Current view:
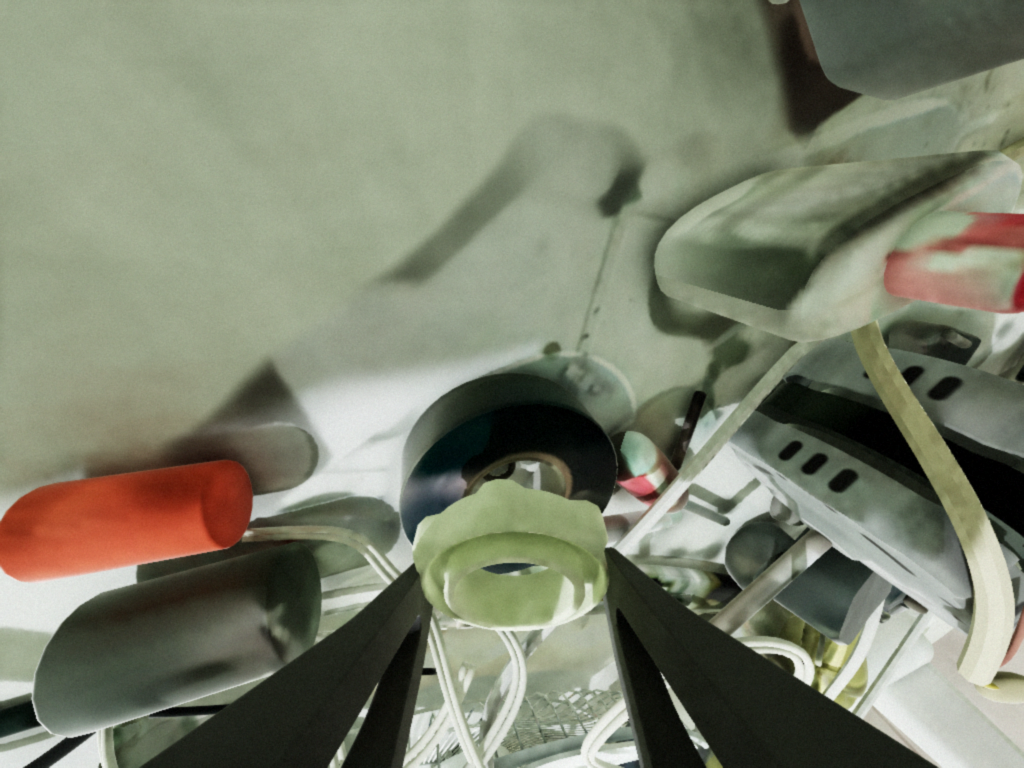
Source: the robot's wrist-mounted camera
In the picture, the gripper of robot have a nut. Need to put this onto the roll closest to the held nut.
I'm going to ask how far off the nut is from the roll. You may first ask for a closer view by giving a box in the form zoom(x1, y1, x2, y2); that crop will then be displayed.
zoom(210, 250, 640, 680)
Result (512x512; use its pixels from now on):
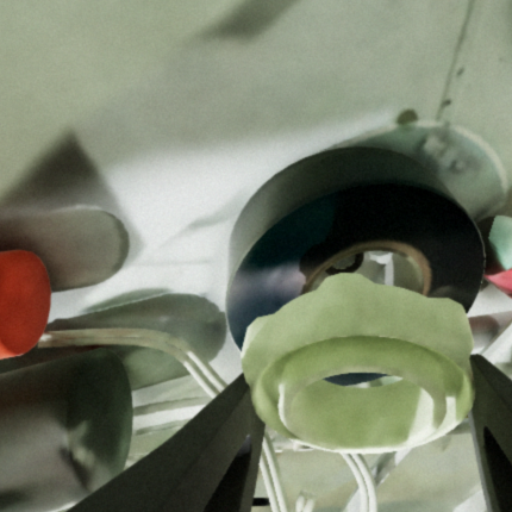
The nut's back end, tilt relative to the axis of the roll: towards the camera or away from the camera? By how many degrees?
2 degrees away
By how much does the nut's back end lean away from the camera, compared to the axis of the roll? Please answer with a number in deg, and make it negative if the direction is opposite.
+2
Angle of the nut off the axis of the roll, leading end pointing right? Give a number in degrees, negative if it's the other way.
+15
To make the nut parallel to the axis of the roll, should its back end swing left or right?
right
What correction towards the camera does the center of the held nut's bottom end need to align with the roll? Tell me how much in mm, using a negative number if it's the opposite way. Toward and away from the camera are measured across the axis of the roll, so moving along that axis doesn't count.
-5.6
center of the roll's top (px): [364, 298]
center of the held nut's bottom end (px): [362, 351]
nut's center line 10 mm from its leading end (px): [362, 393]
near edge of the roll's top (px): [331, 190]
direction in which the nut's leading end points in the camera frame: [0.00, -0.53, 0.85]
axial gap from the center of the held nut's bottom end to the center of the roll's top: 20.3 mm
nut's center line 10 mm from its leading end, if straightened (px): [373, 390]
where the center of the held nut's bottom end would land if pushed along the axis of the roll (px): [344, 291]
